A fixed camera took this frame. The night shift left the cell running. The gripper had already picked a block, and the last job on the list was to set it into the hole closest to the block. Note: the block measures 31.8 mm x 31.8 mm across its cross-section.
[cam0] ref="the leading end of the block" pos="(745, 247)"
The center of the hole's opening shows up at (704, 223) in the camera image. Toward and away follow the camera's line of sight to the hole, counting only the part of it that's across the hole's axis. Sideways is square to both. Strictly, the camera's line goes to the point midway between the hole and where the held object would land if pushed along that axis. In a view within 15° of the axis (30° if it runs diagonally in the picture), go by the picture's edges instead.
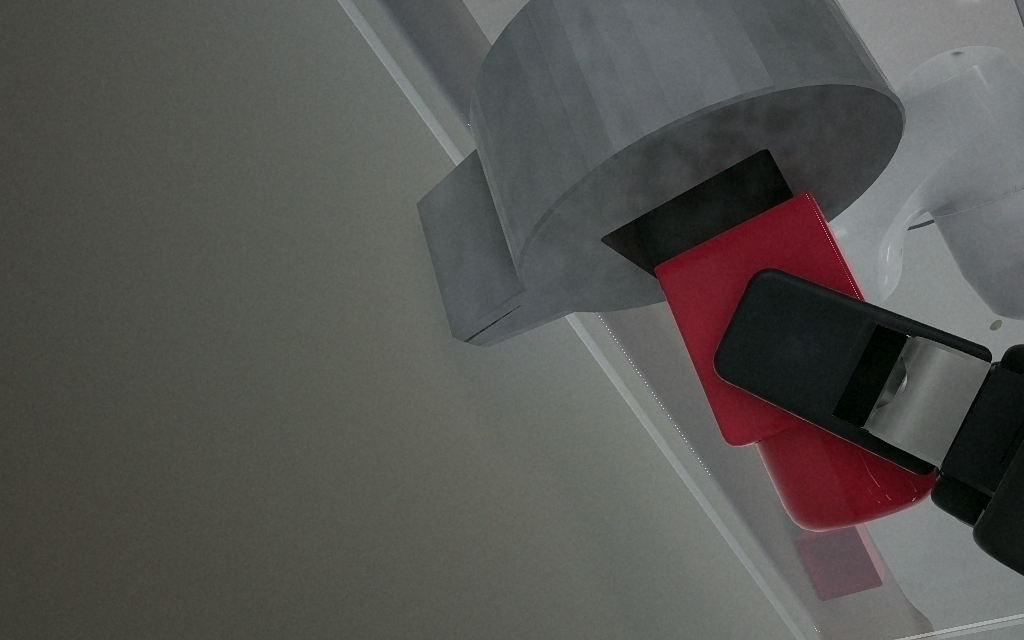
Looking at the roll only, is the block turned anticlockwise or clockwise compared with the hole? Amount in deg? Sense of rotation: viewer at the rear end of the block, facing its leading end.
anticlockwise, 1°
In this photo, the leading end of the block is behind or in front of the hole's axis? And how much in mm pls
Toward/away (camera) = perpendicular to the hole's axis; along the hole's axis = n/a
behind, 11.2 mm
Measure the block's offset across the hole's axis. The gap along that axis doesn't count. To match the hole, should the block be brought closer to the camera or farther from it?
Closer
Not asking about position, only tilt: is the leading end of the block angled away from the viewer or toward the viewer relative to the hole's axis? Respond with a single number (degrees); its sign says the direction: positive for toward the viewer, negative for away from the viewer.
4
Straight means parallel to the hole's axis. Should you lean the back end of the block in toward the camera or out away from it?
toward
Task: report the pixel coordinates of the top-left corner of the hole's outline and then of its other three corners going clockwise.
(598, 239), (767, 146), (800, 209), (658, 280)
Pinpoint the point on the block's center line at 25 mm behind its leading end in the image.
(796, 357)
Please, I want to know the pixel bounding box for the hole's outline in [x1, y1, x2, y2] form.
[598, 146, 800, 280]
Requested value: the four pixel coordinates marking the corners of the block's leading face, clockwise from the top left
(651, 267), (808, 189), (831, 228), (698, 291)
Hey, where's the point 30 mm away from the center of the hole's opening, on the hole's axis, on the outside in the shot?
(766, 360)
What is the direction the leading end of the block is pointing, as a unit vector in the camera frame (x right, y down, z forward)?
[-0.30, -0.90, 0.30]
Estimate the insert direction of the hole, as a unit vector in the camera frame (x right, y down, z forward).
[-0.28, -0.89, 0.37]
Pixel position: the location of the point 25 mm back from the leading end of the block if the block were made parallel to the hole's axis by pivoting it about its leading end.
(796, 355)
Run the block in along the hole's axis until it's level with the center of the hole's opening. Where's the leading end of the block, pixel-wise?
(738, 231)
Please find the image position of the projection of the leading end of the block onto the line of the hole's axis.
(712, 240)
